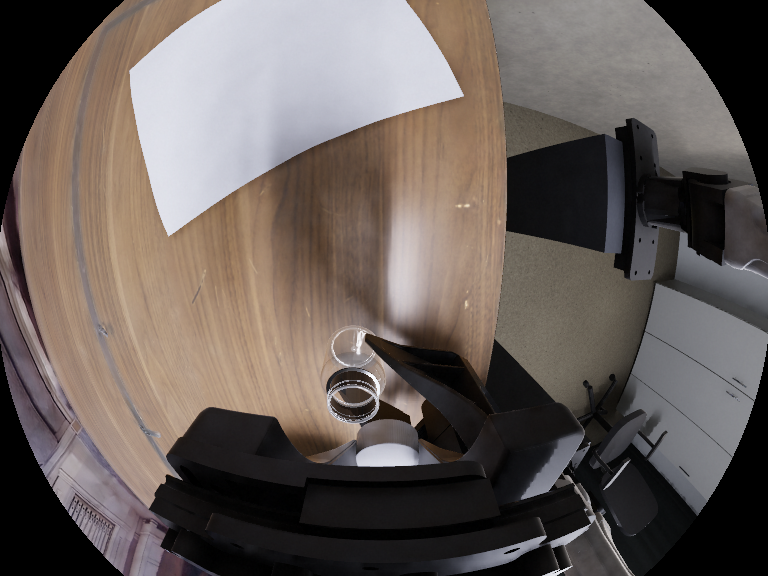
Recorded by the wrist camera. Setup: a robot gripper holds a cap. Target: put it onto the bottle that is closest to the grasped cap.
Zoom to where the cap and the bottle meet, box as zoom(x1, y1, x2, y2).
zoom(290, 310, 500, 520)
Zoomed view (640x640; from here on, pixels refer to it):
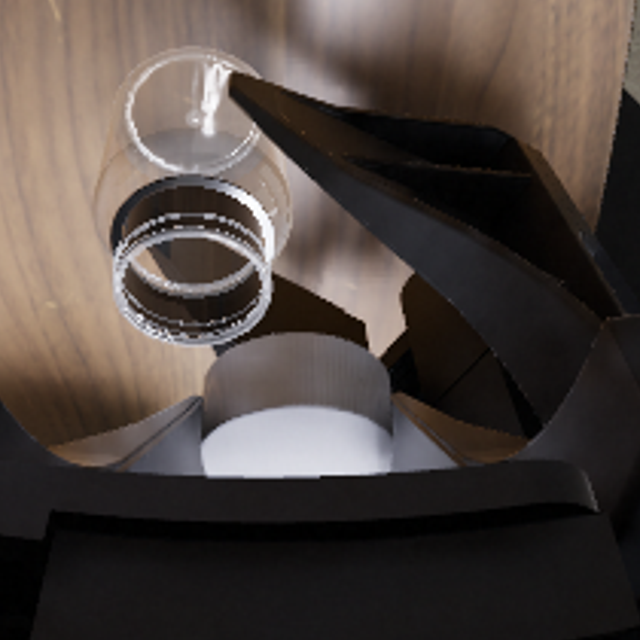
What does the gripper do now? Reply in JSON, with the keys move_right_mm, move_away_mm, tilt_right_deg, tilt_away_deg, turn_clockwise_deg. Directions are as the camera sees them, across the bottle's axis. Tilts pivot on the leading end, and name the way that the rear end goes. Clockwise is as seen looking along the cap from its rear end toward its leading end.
{"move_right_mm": -20.2, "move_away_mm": -14.7, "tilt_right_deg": 5, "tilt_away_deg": -5, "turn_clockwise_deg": 0}
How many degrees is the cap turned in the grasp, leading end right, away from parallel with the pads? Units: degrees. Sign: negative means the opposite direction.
-1
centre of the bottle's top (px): [192, 293]
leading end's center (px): [300, 389]
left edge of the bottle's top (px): [112, 296]
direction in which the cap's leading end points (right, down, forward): [-0.01, -0.36, 0.93]
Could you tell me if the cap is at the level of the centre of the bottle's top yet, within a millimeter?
no
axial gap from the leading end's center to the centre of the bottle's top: 16 mm
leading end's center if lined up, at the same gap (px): [192, 346]
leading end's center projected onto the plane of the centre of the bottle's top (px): [292, 336]
